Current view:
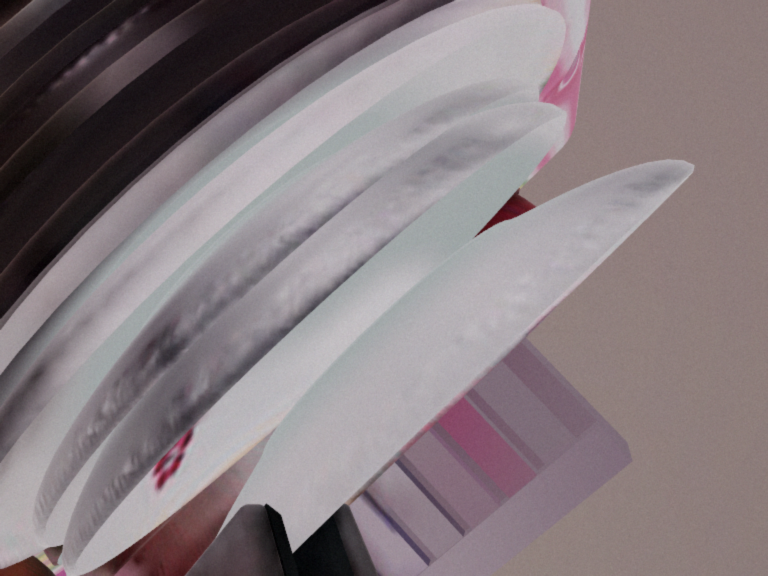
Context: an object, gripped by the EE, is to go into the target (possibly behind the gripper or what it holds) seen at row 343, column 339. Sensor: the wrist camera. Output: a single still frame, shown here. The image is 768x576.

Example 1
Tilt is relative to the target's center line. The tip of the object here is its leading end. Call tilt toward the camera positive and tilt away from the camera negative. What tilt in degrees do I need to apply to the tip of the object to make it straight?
+5.4°

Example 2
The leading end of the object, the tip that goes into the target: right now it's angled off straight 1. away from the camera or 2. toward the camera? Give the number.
1

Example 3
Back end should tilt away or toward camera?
away

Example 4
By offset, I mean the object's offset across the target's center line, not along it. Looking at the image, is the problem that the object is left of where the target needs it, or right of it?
It's right of it.
